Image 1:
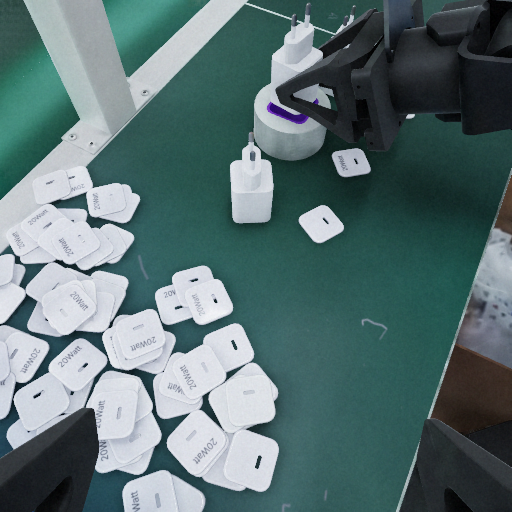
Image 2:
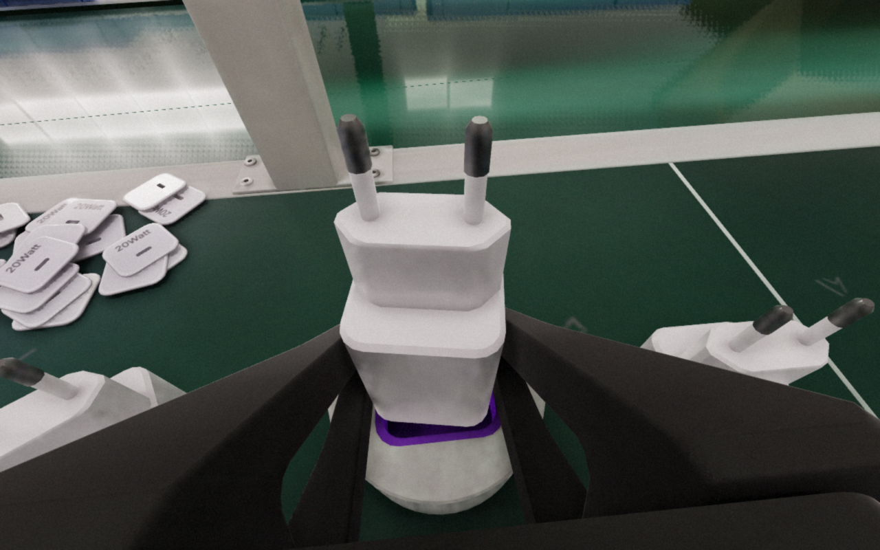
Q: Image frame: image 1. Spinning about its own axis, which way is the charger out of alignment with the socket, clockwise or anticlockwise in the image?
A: It's out clockwise.
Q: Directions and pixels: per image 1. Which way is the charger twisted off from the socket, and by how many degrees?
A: Clockwise, 9.8°
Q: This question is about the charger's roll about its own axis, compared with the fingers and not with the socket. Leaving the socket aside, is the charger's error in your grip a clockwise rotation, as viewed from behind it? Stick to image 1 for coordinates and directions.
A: Yes
